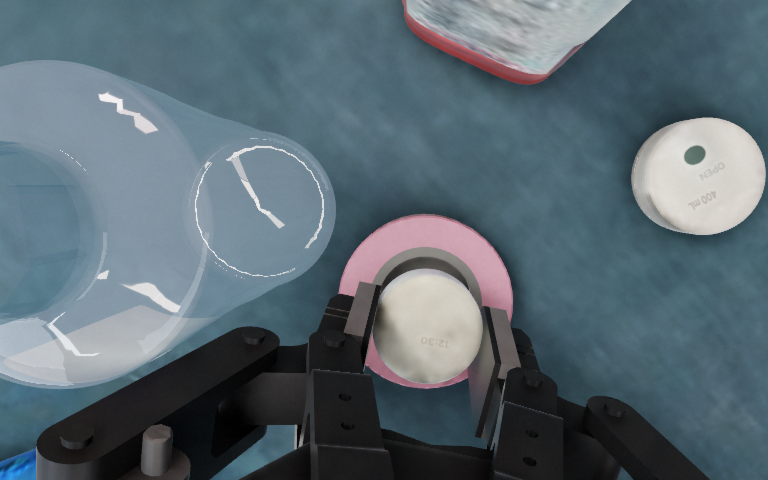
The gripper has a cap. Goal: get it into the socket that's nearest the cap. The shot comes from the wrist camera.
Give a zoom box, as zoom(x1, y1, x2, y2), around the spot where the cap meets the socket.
zoom(330, 190, 510, 370)
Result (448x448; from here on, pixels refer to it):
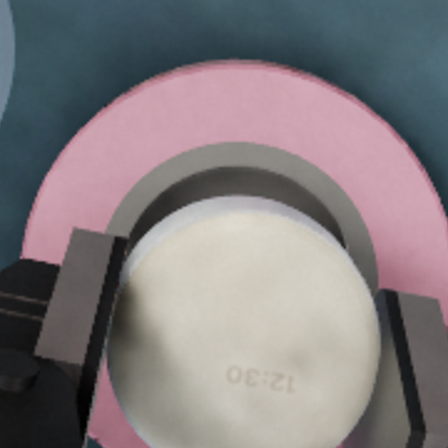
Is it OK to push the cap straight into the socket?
No. Swing the cap's back end 2.5° to the left, pivoting on its leading end. Then push it straight in.
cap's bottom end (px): (237, 321)
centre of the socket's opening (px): (236, 282)
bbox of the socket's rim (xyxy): [120, 166, 353, 396]
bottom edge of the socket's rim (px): (235, 397)
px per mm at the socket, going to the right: 7.0
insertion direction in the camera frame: [0.05, -0.08, 1.00]
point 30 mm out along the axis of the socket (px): (238, 323)
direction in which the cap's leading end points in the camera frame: [0.01, -0.05, 1.00]
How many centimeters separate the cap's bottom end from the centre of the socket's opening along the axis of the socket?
Can't tell exactly when looking along the axis: roughly 1.9 to 4.4 cm. A look from the side would settle it.
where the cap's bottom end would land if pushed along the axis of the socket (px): (235, 278)
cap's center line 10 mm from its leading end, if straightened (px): (237, 338)
